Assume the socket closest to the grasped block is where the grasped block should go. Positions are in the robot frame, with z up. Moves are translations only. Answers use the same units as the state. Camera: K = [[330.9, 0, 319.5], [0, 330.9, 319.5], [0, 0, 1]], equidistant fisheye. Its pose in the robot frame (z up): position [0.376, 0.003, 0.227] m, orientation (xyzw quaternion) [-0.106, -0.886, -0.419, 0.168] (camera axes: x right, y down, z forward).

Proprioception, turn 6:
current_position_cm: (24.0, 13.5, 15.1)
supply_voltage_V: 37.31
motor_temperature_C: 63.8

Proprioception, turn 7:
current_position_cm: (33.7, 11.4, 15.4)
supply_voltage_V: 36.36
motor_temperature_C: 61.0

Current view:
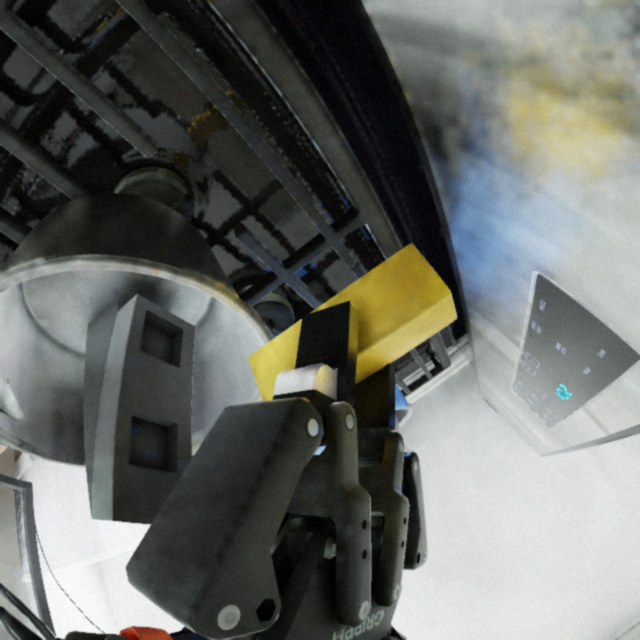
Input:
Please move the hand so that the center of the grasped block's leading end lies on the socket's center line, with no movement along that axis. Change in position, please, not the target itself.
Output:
(0.7, -0.8, 0.9)

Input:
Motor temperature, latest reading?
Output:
61.0 C

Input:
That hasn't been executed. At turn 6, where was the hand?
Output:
(24.0, 13.5, 15.1)
